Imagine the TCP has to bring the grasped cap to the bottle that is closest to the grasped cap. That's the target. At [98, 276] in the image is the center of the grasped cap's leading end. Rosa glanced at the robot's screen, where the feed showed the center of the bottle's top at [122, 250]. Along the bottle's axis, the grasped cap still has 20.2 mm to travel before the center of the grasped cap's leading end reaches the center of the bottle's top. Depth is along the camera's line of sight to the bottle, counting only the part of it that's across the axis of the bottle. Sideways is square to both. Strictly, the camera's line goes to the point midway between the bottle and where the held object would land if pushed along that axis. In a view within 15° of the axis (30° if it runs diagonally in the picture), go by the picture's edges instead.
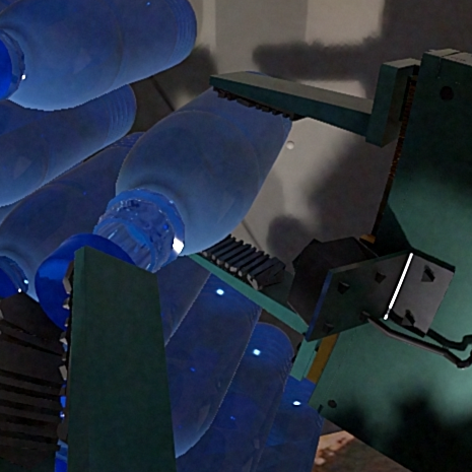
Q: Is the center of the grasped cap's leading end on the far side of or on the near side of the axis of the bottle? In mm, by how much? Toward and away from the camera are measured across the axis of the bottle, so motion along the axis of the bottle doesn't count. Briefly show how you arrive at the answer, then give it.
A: Leading end at [98, 276], bottle at [122, 250]
Gap along the axis ≈ 20.2 mm
Pushed straight on, it lands at [129, 245]
Its miss has a component of 8.1 px to the near side
Scale that way ≈ 2.32 px/mm
Offset = 8.1 / 2.32 = 3.5 mm
So: near side, 3.5 mm
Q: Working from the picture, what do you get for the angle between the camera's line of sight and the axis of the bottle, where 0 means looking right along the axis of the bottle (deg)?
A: 41°
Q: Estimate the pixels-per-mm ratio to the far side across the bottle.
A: 2.3
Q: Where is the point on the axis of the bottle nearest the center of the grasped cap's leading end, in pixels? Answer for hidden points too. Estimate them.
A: [91, 281]
